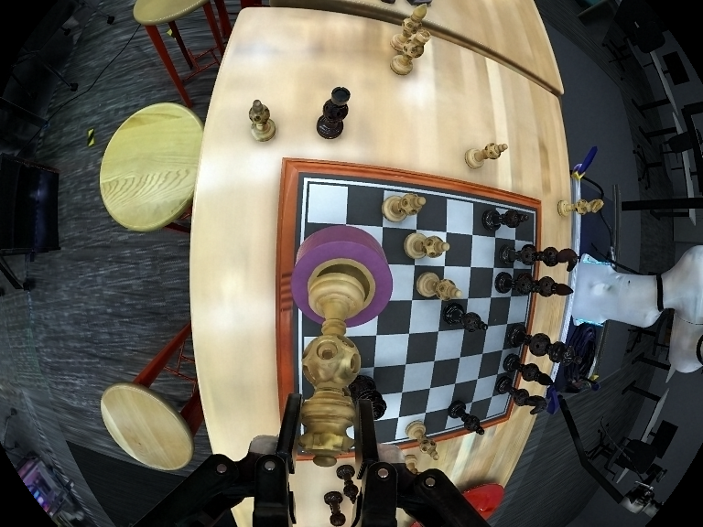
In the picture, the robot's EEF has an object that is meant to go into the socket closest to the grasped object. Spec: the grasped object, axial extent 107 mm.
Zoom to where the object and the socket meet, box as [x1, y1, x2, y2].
[170, 130, 520, 480]
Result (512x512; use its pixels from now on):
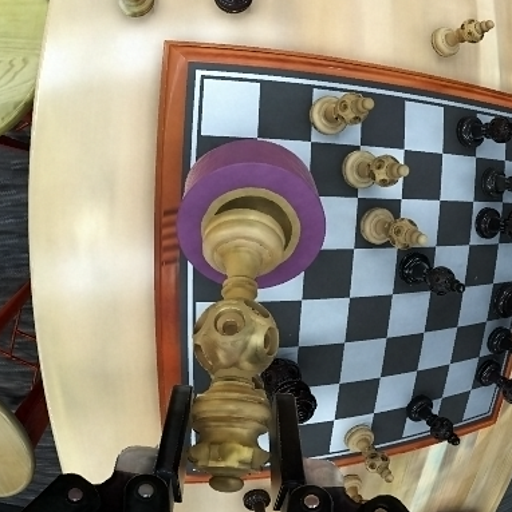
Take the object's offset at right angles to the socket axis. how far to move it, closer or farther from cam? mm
farther, 9.3 mm
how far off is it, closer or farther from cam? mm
closer, 9.3 mm
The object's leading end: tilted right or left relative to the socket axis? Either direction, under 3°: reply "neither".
neither
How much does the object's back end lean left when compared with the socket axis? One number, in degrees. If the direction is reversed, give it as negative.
1
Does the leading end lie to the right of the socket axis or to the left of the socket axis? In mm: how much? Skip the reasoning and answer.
Left, 3.3 mm
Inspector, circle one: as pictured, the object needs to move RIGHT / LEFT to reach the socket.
Right
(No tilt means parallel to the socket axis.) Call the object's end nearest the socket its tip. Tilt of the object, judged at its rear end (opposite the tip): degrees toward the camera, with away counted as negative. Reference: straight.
-15°
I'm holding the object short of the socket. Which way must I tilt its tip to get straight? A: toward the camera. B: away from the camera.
B
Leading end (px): [244, 237]
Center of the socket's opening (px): [251, 232]
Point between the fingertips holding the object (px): [233, 404]
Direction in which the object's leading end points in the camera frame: [0.00, -0.67, 0.74]
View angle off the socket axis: 33°
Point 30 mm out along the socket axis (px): [251, 270]
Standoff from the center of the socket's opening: 18.6 mm
